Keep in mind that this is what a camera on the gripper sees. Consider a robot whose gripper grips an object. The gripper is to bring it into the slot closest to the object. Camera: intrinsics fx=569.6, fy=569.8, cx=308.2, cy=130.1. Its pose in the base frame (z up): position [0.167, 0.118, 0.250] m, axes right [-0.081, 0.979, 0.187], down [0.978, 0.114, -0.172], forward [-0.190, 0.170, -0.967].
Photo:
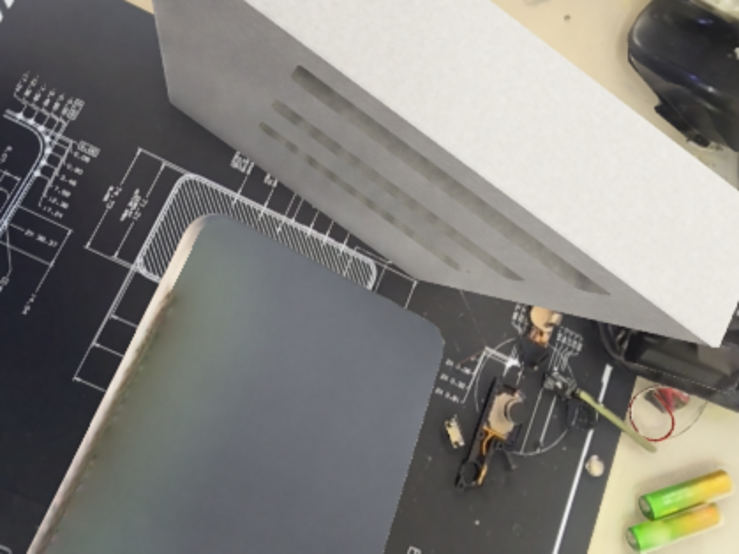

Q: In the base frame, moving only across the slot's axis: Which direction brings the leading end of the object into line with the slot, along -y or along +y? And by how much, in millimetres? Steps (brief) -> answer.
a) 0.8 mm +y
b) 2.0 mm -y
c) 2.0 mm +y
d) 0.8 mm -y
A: Move right ≈ 2.8 mm, along [0.48, 0.84, 0.24]
Move farther from the camera ≈ -1.7 mm, along [0.12, 0.20, -0.97]
y: 2.8 × 0.84 + -1.7 × 0.2 = 2.0 mm
Answer: c
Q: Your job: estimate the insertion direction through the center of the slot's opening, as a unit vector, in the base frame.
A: [-0.87, 0.50, 0.00]
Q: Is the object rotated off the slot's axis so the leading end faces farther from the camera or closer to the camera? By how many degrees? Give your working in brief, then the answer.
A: If it were straight, the object would be seen about 86° from end-on
It's seen about 81° from end-on
Its back end leans 86 - 81 = 5° closer to the camera, so its leading end points farther from the camera
Answer: 5° farther
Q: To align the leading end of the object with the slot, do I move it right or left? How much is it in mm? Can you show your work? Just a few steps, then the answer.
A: Leading end at (333, 272), slot at (396, 193)
Gap along the axis ≈ 26.0 mm
Pushed straight in, it lands at (387, 188)
Its miss has a component of 10.6 px left
Scale that way ≈ 3.85 px/mm
Offset = 10.6 / 3.85 = 2.8 mm
Answer: 2.8 mm right
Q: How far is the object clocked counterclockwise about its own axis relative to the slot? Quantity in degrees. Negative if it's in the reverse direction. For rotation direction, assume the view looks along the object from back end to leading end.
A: -15
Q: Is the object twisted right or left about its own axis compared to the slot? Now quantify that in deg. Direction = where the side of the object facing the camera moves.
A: 15° right
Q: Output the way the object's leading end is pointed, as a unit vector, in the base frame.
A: [-0.93, 0.34, -0.12]
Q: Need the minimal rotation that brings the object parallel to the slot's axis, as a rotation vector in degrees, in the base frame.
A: [3, 6, -10]
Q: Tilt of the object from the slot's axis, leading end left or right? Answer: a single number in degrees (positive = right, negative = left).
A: -11
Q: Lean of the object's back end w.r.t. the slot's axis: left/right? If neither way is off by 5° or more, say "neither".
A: right
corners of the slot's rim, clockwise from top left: (276, 98), (528, 282), (505, 278), (270, 107)
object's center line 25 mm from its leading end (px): (295, 370)
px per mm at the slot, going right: 3.9
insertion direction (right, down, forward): [0.56, -0.79, 0.25]
